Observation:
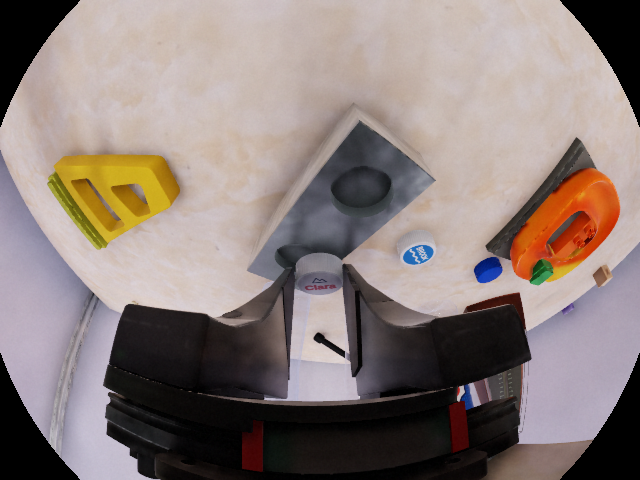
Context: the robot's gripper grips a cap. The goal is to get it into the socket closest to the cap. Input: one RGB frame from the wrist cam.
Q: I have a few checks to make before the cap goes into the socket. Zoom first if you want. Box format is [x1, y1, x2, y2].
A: [220, 190, 390, 360]
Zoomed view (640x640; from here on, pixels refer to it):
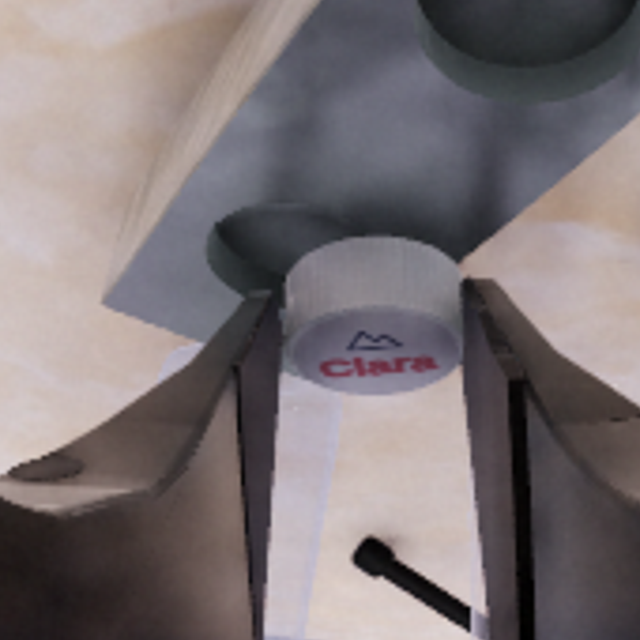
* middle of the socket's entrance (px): (293, 260)
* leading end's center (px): (374, 290)
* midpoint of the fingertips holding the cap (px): (374, 270)
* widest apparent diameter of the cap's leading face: 178 px
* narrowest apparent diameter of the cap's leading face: 101 px
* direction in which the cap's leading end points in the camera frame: [-0.02, -0.75, 0.66]
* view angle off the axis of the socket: 54°
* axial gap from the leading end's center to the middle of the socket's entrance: 4 mm
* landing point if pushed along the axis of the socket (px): (375, 271)
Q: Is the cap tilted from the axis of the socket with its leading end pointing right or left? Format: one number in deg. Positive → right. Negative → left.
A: -4
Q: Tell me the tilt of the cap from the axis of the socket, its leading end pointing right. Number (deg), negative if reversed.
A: -4
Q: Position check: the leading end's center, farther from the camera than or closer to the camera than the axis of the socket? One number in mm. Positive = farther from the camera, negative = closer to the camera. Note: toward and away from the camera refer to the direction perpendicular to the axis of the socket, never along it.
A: +1
